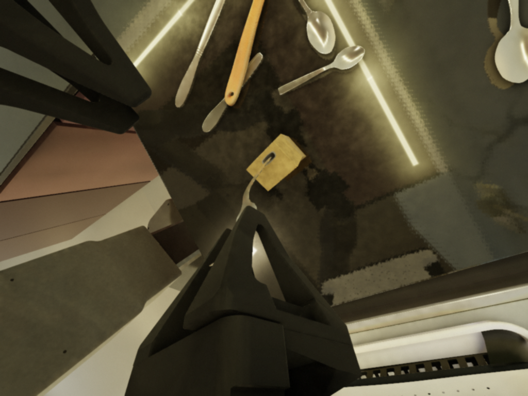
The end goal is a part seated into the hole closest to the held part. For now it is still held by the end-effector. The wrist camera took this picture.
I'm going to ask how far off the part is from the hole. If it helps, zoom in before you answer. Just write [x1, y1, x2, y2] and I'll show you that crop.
[220, 110, 320, 210]
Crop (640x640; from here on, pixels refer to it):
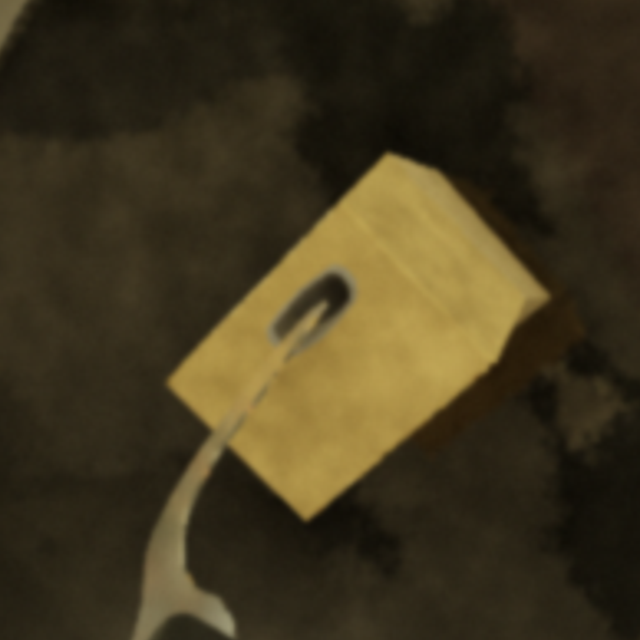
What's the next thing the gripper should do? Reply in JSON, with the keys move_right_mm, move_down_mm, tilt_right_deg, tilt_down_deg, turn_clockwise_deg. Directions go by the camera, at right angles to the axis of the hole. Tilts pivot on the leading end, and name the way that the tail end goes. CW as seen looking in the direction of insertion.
{"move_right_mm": 0.1, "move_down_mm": -0.3, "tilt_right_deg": -7, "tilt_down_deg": 4, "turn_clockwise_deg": 0}
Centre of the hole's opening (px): (312, 311)
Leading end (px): (310, 315)
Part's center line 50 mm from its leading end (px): (256, 409)
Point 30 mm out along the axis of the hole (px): (261, 373)
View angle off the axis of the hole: 26 degrees
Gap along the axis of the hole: 0.1 cm
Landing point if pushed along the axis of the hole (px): (312, 313)
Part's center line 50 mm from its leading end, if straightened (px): (218, 428)
